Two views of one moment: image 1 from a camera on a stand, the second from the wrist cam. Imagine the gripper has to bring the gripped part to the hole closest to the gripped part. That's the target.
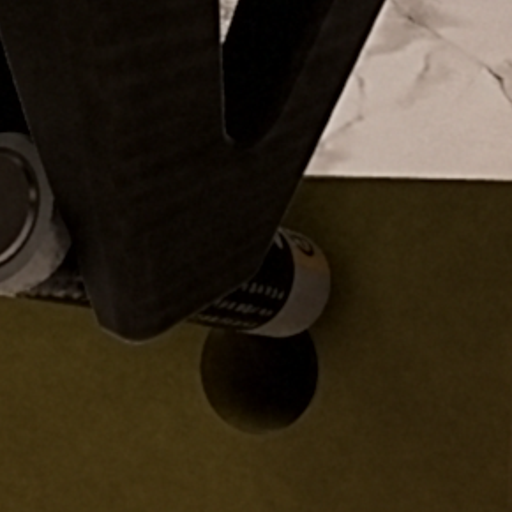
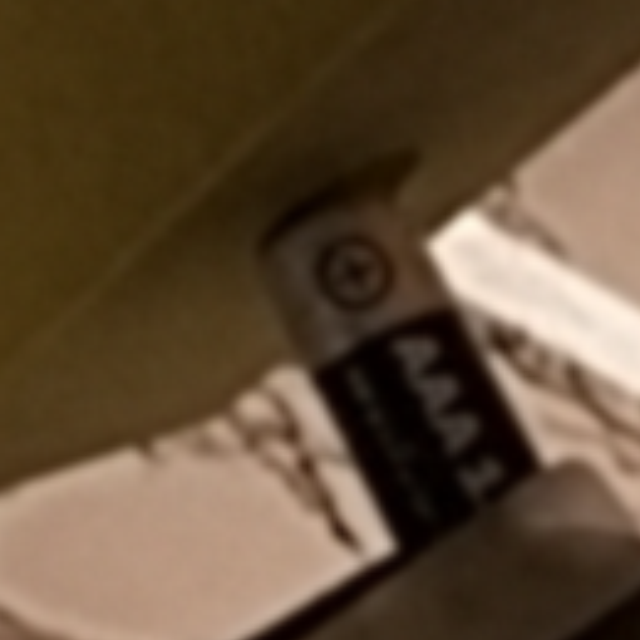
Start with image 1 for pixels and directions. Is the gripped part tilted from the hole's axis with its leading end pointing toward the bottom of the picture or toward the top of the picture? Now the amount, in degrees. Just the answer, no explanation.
6° down

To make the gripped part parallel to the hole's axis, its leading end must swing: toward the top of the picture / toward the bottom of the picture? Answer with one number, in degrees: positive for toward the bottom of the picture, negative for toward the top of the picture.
-6

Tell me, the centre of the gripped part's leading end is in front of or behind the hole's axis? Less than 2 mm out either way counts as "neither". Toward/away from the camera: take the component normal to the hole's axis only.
In front

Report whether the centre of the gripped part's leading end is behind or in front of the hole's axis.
In front

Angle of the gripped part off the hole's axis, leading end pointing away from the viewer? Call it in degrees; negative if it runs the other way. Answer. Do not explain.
-2

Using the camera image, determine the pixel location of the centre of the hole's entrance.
(257, 367)

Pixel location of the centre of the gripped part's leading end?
(288, 285)

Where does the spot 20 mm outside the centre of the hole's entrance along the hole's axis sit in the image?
(153, 383)

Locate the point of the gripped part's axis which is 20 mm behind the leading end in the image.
(179, 257)

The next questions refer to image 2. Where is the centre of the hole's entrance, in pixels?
(339, 206)

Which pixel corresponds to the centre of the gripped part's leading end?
(322, 218)

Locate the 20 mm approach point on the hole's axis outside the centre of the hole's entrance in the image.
(502, 455)

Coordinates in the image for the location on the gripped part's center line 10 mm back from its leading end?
(394, 360)

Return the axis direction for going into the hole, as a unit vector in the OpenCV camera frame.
[-0.56, -0.79, 0.24]

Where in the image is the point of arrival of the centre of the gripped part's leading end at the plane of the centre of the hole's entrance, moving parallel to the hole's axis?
(302, 186)

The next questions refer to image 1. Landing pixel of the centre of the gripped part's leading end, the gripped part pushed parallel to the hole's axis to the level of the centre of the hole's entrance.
(298, 285)

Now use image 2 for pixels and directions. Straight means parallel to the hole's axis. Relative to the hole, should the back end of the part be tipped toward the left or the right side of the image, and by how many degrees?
Toward the right side, 6 degrees

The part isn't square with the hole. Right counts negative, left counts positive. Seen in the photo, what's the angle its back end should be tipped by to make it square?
-6°
